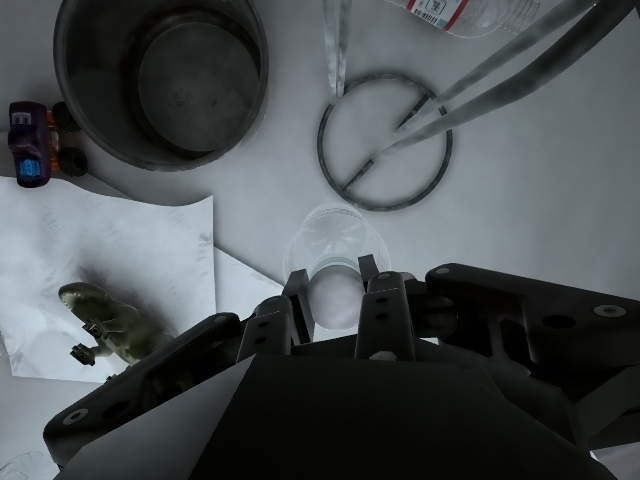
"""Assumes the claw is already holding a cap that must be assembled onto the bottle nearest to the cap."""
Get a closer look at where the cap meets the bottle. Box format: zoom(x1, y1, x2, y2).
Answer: zoom(280, 240, 380, 340)
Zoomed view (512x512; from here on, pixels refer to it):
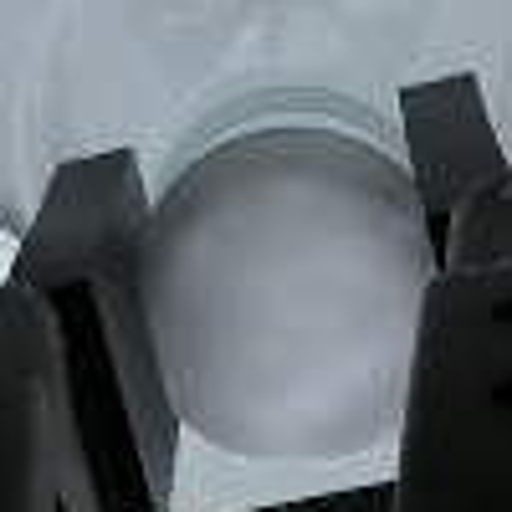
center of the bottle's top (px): (294, 234)
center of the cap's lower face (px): (294, 272)
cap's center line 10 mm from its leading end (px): (296, 322)
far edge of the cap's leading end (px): (305, 412)
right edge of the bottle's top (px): (445, 223)
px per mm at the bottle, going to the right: 10.6
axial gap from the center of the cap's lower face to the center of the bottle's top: 10.5 mm
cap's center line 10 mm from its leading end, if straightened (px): (297, 310)
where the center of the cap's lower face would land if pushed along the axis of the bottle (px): (291, 238)
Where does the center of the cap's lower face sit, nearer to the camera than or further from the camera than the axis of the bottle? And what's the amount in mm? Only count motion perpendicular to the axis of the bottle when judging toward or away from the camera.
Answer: further, 0.3 mm
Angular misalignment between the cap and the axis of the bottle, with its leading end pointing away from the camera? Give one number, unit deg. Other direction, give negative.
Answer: -6
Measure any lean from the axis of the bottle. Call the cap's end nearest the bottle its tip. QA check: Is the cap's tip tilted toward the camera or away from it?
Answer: The tip is tilted 6° toward the camera.
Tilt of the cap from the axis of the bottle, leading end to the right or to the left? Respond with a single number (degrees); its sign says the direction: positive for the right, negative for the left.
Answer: 1
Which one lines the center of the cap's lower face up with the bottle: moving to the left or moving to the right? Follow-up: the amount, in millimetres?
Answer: right, 0.3 mm
